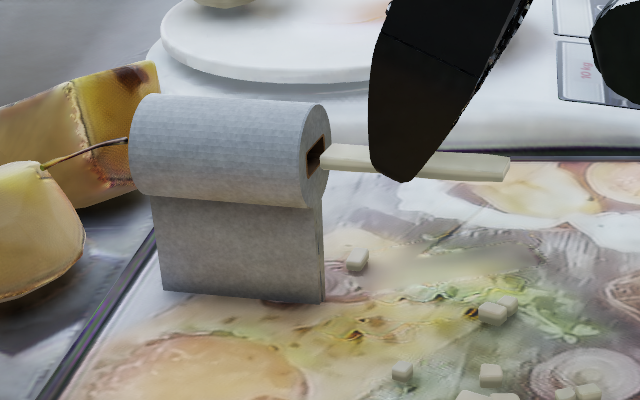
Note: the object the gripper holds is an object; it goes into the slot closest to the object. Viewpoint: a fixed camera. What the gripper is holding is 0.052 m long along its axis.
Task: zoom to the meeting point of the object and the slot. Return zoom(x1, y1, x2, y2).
zoom(290, 40, 510, 260)
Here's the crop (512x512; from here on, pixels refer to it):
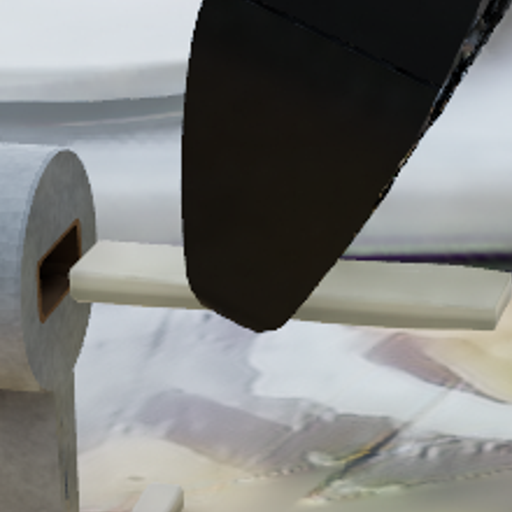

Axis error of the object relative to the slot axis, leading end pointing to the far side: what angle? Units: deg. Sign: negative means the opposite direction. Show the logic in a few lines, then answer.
If it were straight, the object would be seen about 72° from end-on
It's seen about 72° from end-on
Its rear end leans 72 - 72 = 0°
=> 0

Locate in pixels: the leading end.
(81, 269)

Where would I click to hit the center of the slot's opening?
(59, 270)

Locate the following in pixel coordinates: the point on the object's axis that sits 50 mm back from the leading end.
(487, 302)

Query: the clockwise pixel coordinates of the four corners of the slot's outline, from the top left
(76, 220), (79, 273), (42, 319), (38, 265)

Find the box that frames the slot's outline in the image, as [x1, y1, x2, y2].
[38, 220, 79, 319]

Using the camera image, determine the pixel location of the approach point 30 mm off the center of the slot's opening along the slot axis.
(300, 287)

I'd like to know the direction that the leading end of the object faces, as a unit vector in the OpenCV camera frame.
[-0.95, -0.09, 0.31]

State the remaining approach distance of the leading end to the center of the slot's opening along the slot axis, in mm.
2.3 mm

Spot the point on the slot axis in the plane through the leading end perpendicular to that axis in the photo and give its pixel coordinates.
(77, 271)

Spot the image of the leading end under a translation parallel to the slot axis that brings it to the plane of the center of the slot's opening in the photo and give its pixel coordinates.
(64, 268)
